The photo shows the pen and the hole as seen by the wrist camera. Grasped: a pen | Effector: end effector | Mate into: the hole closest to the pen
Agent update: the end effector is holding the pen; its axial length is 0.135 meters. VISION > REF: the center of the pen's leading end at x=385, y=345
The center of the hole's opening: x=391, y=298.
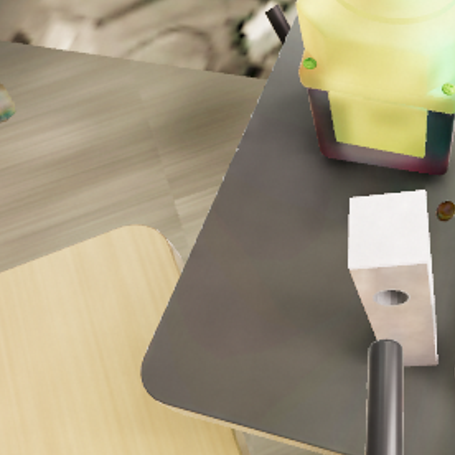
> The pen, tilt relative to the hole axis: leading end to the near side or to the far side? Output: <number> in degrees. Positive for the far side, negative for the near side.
12
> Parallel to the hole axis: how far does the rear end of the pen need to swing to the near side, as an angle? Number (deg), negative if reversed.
-12
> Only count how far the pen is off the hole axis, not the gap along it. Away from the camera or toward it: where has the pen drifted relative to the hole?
Toward it
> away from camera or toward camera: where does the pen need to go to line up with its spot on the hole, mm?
away from camera, 2.5 mm
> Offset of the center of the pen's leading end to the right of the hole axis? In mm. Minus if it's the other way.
-1.9
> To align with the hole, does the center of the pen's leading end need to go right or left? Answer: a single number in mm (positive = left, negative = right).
-1.9
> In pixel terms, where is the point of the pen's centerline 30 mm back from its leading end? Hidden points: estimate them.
x=385, y=431
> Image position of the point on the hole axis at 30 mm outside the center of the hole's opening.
x=392, y=382
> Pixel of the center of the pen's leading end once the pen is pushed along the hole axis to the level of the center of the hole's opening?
x=385, y=294
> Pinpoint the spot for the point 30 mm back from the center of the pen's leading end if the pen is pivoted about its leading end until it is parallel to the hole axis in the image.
x=386, y=437
